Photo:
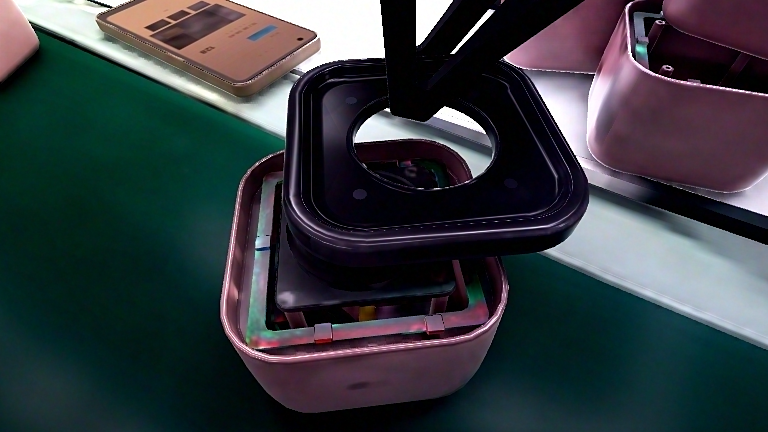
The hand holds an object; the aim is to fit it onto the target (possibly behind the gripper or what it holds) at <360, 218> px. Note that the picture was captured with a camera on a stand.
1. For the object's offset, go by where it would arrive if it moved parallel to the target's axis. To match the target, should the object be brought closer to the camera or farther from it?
Closer
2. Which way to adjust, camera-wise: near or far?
Near.
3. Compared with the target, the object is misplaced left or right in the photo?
Right
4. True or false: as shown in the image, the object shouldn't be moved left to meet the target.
False
